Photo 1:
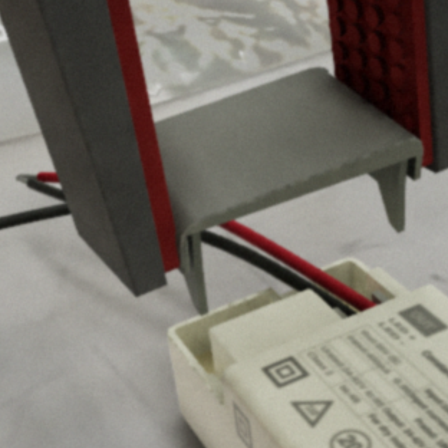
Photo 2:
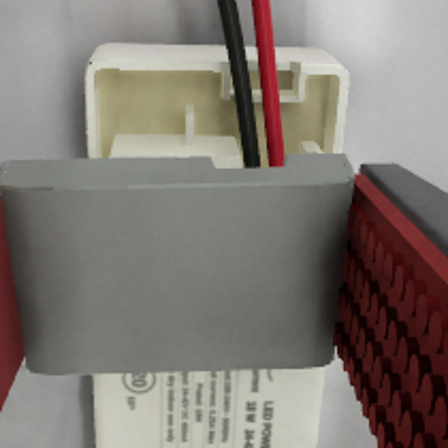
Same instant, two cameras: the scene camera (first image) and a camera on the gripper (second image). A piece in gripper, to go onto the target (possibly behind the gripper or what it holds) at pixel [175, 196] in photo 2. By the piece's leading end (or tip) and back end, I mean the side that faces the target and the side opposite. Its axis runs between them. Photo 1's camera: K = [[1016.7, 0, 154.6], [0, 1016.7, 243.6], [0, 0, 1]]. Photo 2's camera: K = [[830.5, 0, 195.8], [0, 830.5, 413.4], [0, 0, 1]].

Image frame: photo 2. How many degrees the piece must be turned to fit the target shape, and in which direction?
2° clockwise

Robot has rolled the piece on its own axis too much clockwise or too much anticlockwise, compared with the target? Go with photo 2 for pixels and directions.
anticlockwise

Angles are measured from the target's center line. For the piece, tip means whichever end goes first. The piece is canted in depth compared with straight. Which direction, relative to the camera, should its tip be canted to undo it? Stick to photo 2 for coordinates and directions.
Away from the camera

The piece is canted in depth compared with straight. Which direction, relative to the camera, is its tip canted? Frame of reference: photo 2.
Toward the camera
